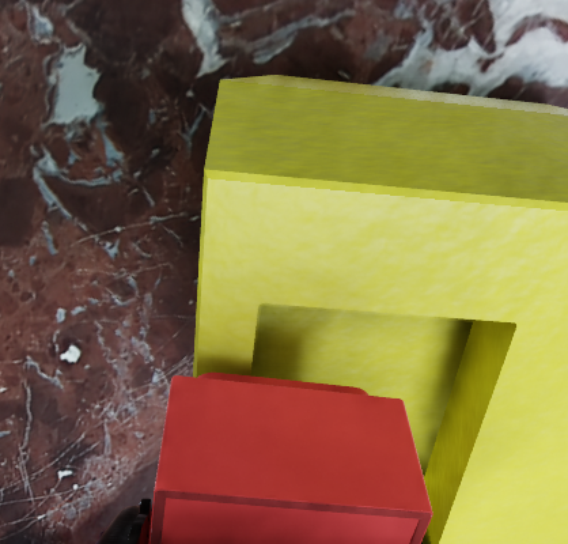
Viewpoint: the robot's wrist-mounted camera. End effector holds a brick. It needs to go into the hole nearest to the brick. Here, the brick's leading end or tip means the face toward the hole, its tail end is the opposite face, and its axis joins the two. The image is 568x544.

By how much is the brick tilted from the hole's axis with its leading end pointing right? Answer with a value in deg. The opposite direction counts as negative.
-0.5
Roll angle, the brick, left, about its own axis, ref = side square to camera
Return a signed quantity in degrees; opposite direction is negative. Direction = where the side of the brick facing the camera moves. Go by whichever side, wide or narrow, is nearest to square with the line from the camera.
-9.1
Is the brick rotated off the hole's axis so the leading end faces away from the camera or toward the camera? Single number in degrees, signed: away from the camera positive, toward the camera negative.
-0.5
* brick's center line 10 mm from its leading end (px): [264, 532]
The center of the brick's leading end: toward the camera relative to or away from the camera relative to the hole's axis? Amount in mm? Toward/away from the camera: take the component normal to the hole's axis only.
away, 3 mm
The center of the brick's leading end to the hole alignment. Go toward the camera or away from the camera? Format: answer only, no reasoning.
toward
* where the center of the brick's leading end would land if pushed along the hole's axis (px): [263, 468]
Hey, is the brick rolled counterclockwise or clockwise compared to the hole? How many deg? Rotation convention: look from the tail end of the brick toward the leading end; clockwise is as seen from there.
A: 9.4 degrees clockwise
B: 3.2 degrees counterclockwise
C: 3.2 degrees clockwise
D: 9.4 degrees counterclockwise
C
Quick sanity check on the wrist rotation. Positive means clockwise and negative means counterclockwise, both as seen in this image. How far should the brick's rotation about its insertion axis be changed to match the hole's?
-3.2°
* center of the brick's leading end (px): [263, 478]
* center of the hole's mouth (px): [358, 448]
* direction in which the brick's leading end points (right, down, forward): [-0.03, -0.54, 0.84]
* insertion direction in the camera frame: [-0.02, -0.53, 0.85]
